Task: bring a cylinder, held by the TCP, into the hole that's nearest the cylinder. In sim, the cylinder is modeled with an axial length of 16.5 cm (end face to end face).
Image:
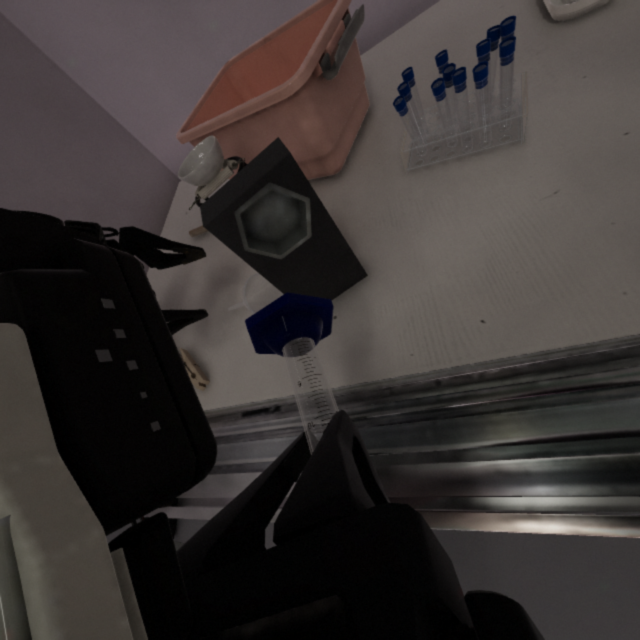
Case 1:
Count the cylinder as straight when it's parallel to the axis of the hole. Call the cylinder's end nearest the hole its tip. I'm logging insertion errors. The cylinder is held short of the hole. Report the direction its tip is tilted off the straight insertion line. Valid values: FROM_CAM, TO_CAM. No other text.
TO_CAM

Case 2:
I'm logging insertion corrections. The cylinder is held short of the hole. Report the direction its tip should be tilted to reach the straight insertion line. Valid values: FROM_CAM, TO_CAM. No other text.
FROM_CAM

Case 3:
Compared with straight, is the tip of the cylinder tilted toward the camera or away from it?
The tip is tilted 2.9° toward the camera.

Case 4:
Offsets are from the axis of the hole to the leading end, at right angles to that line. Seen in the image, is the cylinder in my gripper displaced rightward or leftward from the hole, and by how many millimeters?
Leftward, 18 mm

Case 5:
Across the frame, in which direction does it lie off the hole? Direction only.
left

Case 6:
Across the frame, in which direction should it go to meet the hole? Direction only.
right

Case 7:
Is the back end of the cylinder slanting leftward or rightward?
It slants leftward.
